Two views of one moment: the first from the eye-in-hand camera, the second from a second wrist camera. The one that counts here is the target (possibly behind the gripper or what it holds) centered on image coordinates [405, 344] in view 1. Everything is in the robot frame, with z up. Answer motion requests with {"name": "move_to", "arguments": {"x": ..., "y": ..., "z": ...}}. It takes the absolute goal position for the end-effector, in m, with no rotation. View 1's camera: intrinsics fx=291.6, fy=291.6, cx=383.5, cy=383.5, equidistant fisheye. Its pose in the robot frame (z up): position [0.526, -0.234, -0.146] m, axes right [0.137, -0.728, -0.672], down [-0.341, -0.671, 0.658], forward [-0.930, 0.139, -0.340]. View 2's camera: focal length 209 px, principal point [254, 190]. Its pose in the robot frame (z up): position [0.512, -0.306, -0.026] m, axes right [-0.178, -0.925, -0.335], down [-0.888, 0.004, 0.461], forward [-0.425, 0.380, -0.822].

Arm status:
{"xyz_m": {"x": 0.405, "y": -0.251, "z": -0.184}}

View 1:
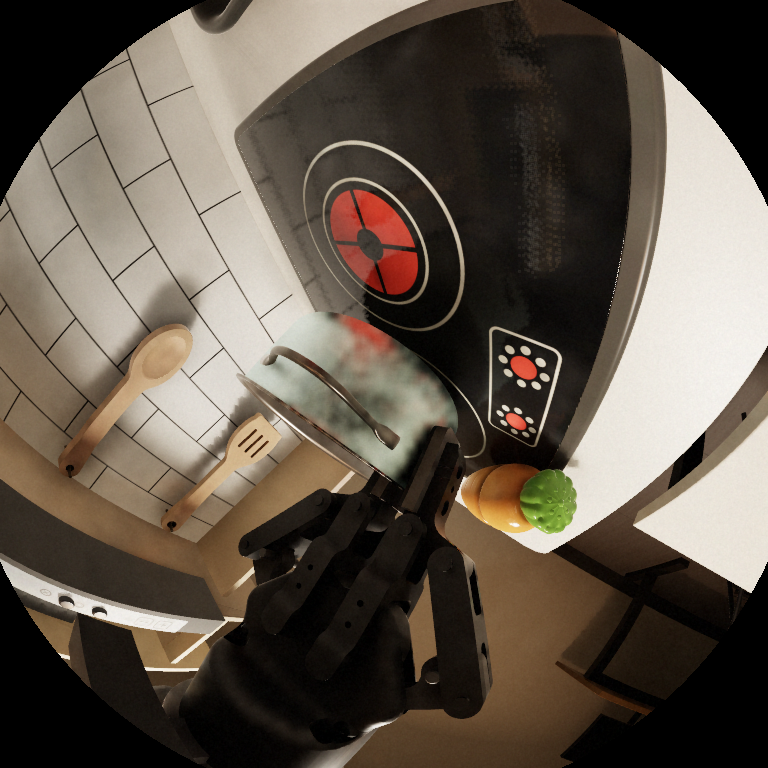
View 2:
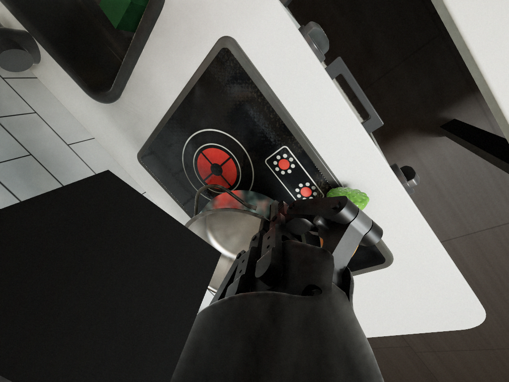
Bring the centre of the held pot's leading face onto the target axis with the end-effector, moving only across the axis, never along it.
{"name": "move_to", "arguments": {"x": 0.428, "y": -0.254, "z": -0.184}}
